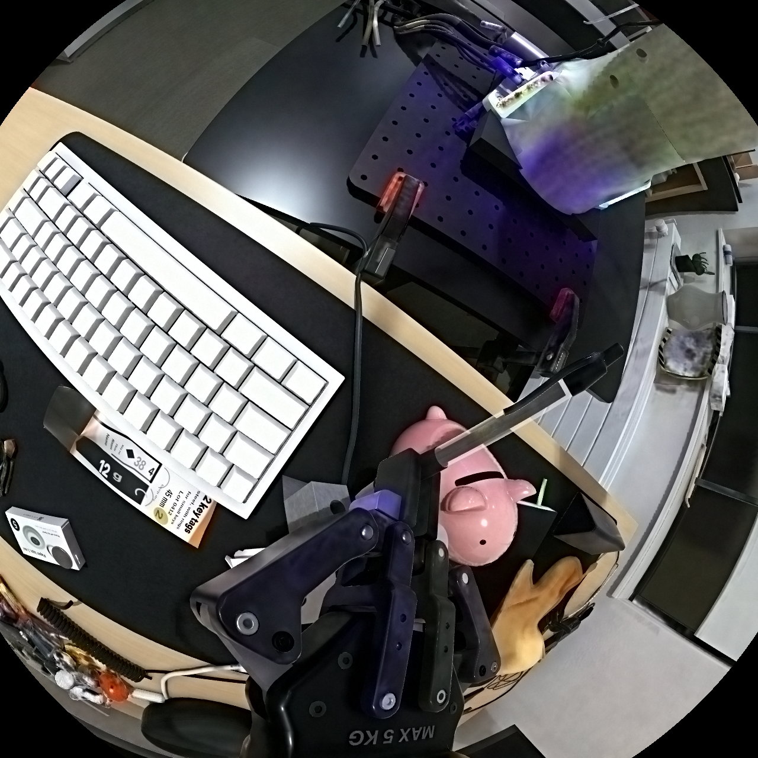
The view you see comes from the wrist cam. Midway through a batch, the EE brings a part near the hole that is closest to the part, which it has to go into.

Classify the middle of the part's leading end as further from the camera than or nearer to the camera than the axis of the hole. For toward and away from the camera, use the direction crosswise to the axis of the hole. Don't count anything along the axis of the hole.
further
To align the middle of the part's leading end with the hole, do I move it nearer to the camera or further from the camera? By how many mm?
nearer, 2.3 mm
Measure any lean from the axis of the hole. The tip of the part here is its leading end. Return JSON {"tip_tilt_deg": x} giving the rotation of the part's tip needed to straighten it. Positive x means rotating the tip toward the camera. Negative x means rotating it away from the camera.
{"tip_tilt_deg": 2}
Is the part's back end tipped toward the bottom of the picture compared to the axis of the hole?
yes
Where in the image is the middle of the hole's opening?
(337, 508)
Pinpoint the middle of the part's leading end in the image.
(357, 498)
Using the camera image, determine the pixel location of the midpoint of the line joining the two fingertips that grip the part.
(410, 466)
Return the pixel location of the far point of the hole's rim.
(343, 505)
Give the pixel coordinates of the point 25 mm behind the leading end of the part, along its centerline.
(392, 482)
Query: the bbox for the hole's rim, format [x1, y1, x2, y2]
[330, 499, 345, 517]
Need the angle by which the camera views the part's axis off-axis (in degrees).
48°
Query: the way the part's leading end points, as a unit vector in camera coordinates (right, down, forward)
[-0.71, 0.53, 0.47]
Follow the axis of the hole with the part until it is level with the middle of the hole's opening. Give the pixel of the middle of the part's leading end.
(340, 508)
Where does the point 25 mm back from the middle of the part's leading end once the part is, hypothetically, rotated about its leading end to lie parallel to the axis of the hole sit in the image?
(390, 478)
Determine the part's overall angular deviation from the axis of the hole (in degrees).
5°
